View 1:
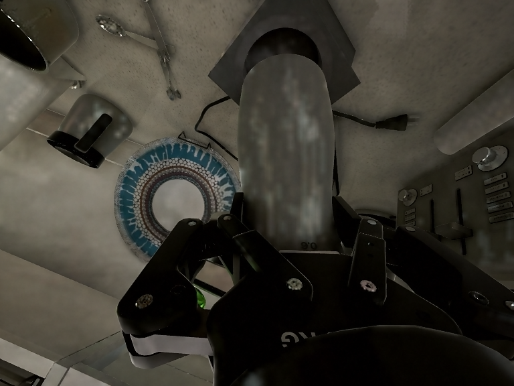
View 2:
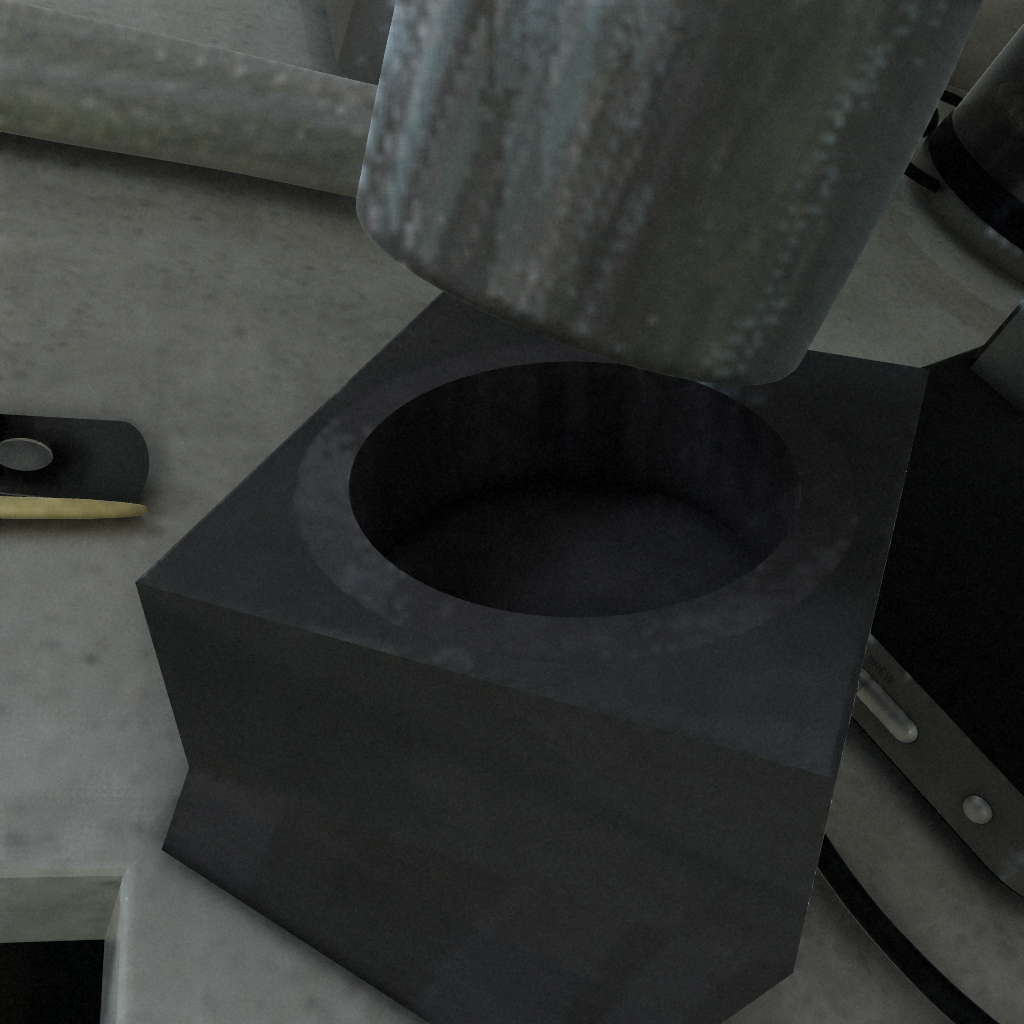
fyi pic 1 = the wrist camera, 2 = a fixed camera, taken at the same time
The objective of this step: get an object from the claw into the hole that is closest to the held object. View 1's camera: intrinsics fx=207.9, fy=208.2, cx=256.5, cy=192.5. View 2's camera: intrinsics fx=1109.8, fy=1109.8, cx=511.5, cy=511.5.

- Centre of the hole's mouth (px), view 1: (281, 76)
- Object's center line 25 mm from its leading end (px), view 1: (283, 111)
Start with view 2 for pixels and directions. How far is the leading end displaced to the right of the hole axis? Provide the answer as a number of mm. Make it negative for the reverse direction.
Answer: 0
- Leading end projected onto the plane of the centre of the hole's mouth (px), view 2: (572, 466)
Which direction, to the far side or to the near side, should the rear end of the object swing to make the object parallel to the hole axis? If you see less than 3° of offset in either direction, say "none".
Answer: Near side
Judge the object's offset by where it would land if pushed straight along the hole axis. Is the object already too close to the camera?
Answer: No
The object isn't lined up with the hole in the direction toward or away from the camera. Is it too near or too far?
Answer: Too far
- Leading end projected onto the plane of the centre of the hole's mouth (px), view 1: (282, 77)
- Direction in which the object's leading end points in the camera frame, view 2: [-0.32, 0.86, 0.40]
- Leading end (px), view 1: (282, 90)
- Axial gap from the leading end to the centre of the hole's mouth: 36 mm
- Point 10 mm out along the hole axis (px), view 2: (573, 424)
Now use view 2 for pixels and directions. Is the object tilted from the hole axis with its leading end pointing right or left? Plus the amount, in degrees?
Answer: 19.5° left
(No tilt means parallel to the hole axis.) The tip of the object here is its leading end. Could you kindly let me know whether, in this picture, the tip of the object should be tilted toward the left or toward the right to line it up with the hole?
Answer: The tip should be tilted toward the right.
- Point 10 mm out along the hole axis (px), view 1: (281, 80)
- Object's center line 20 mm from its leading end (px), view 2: (616, 179)
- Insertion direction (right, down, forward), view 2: [0.02, 0.81, 0.59]
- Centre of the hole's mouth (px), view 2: (572, 468)
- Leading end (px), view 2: (574, 292)
